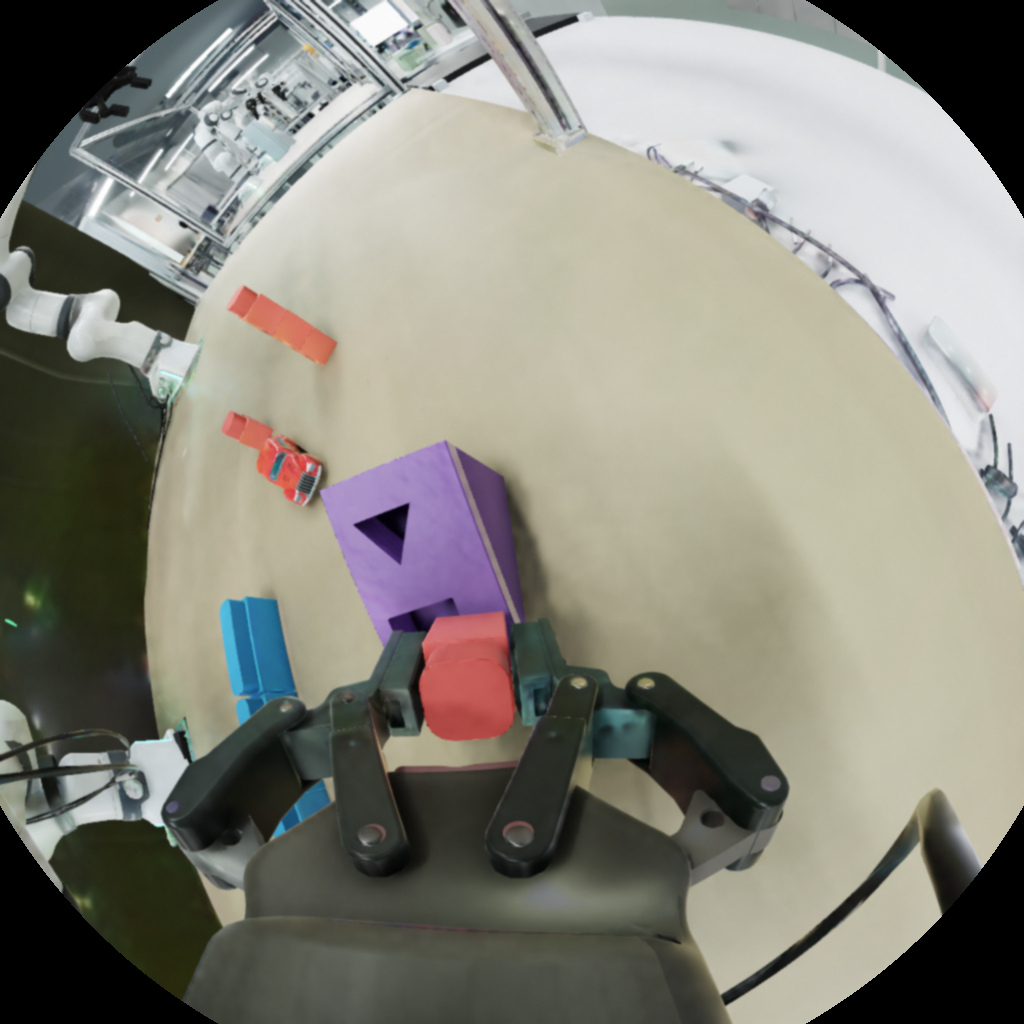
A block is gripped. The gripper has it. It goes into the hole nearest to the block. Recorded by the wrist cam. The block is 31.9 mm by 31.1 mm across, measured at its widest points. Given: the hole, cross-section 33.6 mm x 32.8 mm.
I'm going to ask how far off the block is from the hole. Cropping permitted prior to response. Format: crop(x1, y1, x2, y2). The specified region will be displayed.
crop(260, 480, 570, 790)
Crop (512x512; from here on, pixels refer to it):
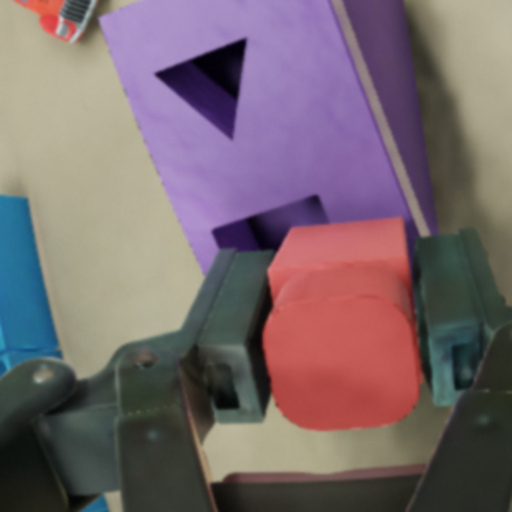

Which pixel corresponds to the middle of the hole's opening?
[286, 264]

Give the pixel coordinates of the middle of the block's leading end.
[353, 277]

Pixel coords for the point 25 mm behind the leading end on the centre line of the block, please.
[349, 308]

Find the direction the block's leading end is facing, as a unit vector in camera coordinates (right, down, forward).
[-0.05, 0.02, 1.00]

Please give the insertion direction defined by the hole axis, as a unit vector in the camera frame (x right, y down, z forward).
[-0.06, -0.10, 0.99]

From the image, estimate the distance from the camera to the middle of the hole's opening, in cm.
19.3 cm

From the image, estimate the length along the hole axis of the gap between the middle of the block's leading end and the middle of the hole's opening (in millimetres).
3 mm

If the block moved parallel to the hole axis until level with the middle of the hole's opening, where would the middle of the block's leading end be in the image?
[353, 272]

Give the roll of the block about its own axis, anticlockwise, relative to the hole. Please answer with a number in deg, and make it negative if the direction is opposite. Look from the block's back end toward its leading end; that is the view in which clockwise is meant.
-14.0

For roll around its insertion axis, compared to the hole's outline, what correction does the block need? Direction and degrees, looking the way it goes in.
Counterclockwise 14.0°

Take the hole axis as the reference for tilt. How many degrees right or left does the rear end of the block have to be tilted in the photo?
2.1° right.

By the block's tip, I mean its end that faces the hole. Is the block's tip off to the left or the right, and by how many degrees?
The right, 2.1°

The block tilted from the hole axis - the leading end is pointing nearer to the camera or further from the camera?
further

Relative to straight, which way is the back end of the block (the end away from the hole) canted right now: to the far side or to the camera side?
Camera side

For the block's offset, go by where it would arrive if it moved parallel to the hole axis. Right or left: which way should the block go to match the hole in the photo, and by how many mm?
Left, 19 mm

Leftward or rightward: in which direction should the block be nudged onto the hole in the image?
Leftward
